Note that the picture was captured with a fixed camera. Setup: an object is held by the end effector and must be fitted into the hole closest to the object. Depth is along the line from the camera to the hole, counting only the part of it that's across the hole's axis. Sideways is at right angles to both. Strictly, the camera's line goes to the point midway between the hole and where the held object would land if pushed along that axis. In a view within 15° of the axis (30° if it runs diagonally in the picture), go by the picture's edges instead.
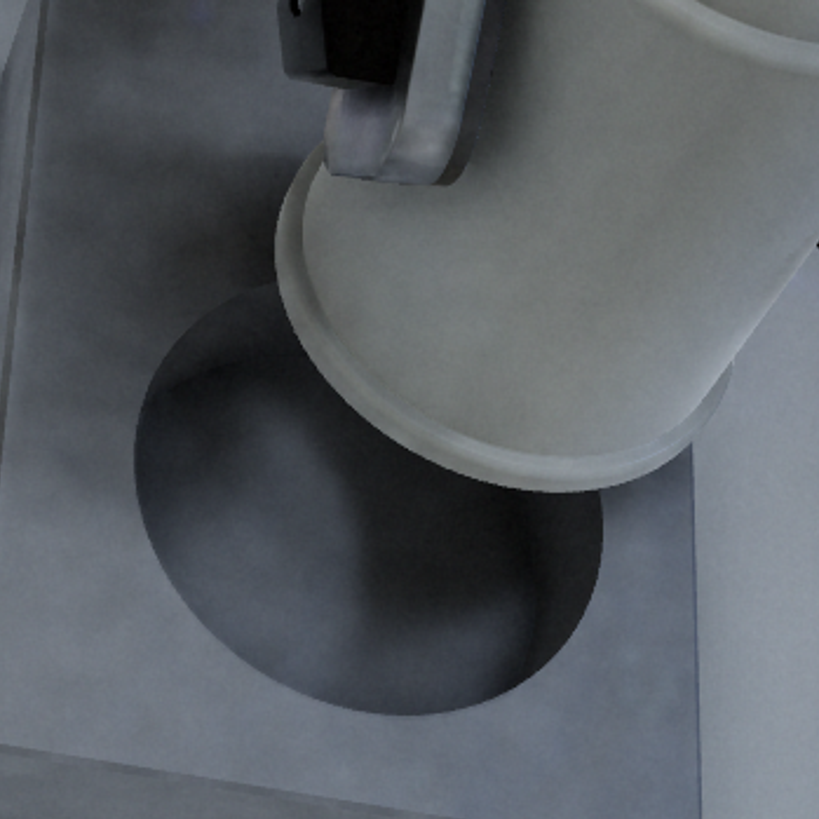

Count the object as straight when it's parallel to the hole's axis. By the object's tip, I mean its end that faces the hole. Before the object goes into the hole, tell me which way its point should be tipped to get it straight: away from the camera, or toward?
Away

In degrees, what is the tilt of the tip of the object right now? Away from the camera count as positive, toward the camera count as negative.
-6°

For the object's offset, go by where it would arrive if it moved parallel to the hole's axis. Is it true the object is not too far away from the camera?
No
